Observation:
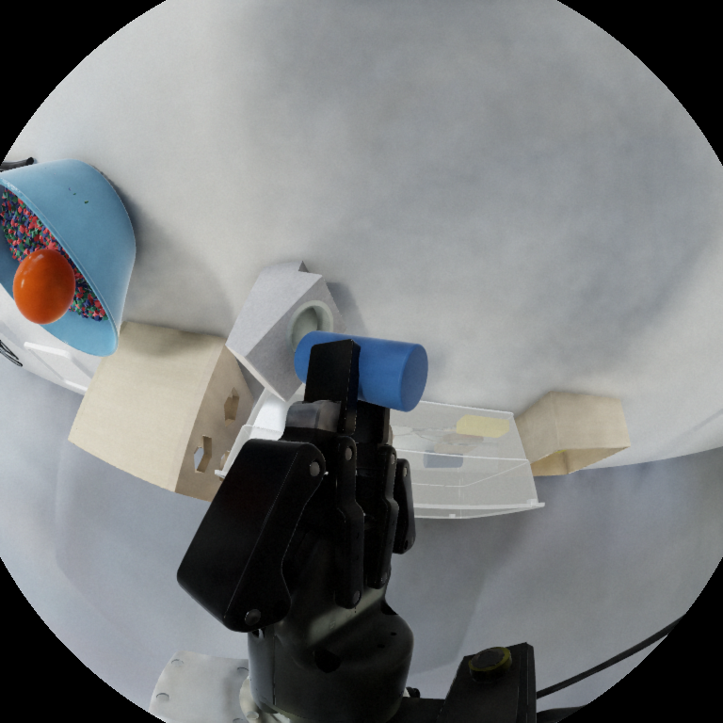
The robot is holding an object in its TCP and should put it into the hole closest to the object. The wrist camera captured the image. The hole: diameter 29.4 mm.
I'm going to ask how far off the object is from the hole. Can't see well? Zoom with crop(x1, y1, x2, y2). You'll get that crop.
crop(240, 260, 450, 470)
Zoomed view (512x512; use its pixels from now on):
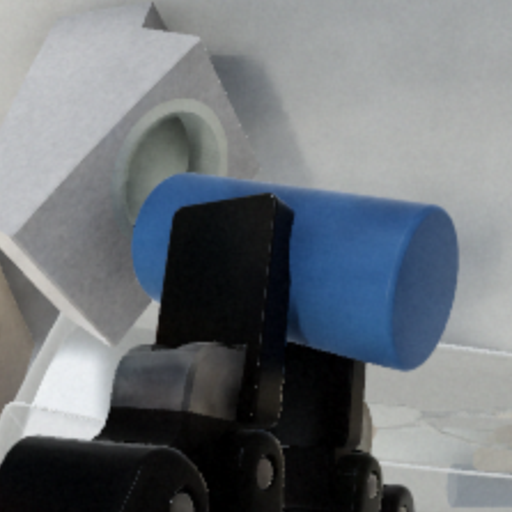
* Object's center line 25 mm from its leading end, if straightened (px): (267, 279)
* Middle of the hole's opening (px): (173, 176)
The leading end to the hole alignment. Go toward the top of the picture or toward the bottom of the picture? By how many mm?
Up, 12.3 mm
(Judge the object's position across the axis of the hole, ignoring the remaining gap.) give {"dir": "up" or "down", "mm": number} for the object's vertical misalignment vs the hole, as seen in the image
{"dir": "down", "mm": 12.3}
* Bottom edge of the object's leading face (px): (161, 304)
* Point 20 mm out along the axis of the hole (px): (238, 200)
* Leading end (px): (178, 239)
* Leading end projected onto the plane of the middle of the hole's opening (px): (150, 226)
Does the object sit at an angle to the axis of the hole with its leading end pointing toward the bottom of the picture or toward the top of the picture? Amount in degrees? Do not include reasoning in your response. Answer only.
Down, 9°
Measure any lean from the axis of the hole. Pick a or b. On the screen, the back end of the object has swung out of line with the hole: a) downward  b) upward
b
